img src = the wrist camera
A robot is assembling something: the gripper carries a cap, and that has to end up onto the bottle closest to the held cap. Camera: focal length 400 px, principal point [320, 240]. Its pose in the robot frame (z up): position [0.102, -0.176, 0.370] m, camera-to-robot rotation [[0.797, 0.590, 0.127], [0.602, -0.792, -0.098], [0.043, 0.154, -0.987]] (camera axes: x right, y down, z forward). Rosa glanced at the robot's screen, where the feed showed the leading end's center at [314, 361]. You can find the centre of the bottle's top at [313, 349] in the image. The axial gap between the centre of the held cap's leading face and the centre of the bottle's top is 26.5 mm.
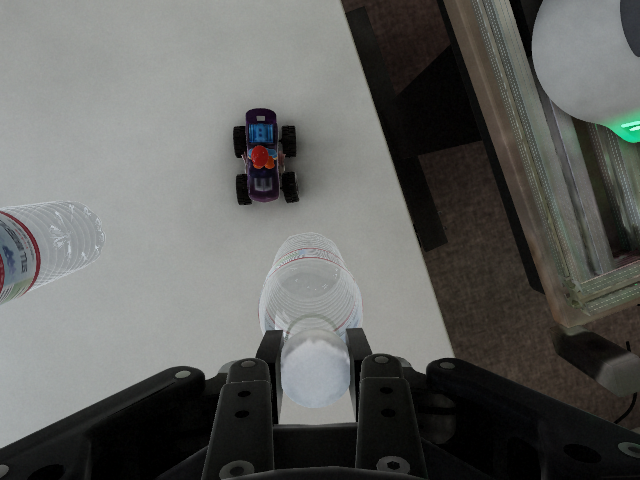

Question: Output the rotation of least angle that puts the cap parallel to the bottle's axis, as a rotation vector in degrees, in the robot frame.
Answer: [3, 3, 0]
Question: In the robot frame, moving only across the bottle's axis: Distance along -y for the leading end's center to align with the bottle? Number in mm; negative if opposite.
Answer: 5.4
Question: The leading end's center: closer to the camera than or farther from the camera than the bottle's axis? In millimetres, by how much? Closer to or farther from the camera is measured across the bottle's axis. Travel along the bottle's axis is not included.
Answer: 6.7 mm closer
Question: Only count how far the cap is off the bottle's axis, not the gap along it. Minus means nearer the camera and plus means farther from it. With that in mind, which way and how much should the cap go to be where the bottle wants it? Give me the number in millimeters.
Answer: +6.7 mm
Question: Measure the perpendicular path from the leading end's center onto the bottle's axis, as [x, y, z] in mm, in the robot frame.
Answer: [4.0, -5.4, 0.0]
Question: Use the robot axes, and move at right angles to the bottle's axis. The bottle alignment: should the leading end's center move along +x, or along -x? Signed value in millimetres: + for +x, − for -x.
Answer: 4.0
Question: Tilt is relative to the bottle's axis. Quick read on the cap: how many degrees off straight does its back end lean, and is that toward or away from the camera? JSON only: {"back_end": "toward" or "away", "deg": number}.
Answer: {"back_end": "toward", "deg": 4}
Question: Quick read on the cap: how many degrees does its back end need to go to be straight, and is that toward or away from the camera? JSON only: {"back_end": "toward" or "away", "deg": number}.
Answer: {"back_end": "away", "deg": 4}
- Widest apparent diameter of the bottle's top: 48 px
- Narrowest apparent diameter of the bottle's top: 45 px
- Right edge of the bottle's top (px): [337, 347]
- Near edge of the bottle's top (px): [311, 326]
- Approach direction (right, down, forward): [-0.04, -0.15, 0.99]
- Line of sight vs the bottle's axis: 24°
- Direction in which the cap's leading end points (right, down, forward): [-0.03, -0.09, 1.00]
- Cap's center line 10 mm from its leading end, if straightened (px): [315, 374]
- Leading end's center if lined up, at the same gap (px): [314, 377]
